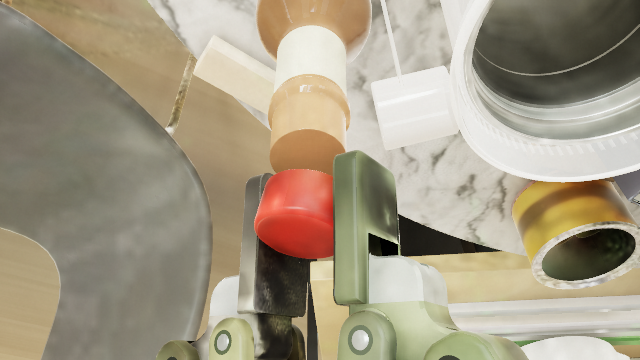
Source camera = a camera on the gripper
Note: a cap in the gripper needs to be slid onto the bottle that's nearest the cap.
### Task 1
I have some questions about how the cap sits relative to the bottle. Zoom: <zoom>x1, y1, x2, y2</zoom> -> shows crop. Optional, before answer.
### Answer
<zoom>240, 100, 400, 260</zoom>
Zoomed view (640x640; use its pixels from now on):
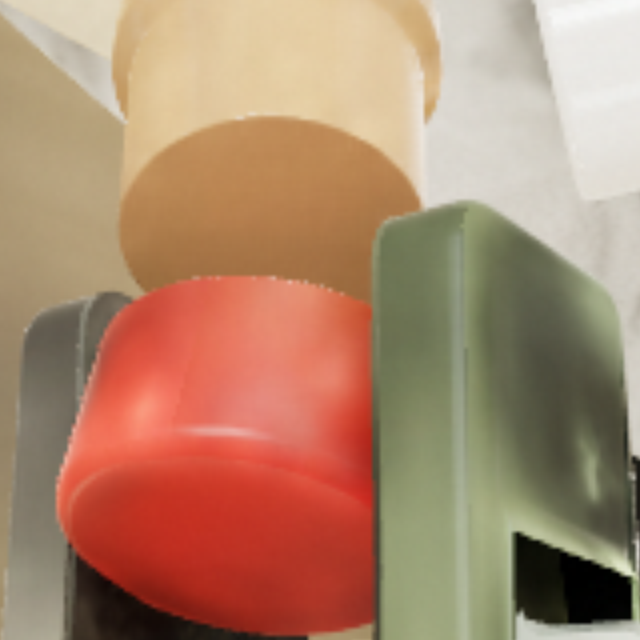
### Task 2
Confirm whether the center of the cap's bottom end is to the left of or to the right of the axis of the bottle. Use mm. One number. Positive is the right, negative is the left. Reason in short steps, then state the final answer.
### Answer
Leading end at [279, 388], bottle at [272, 238]
Gap along the axis ≈ 14.9 mm
Pushed straight on, it lands at [280, 238]
Its miss has a component of 7.3 px to the right
Scale that way ≈ 13.83 px/mm
Offset = 7.3 / 13.83 = 0.5 mm
Answer: 0.5
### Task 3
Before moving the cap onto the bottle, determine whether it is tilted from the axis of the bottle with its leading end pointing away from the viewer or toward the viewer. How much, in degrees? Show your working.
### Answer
Leading end at [279, 388]
10 mm back along its center line: [256, 519]
If it were straight, that would be at [278, 505]
The difference has a component of 17.7 px away from the viewer
At about 10.08 px/mm, that's 17.7 / 10.08 = 1.8 mm
Its back end leans asin(1.8 / 10) = 10° that way, so its leading end points toward the viewer
Answer: 10 degrees toward
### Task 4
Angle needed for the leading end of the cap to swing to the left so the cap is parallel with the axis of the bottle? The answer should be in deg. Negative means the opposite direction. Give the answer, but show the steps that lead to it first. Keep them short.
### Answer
Leading end at [279, 388]
10 mm back along its center line: [256, 519]
If it were straight, that would be at [278, 505]
The difference has a component of 21.7 px to the left
At about 15.83 px/mm, that's 21.7 / 15.83 = 1.4 mm
Its back end leans asin(1.4 / 10) = 8° that way, so its leading end points to the right
Answer: 8
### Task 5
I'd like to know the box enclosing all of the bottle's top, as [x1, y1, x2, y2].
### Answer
[118, 116, 427, 345]
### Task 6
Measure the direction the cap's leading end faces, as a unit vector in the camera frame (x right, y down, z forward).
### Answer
[0.13, -0.81, 0.57]
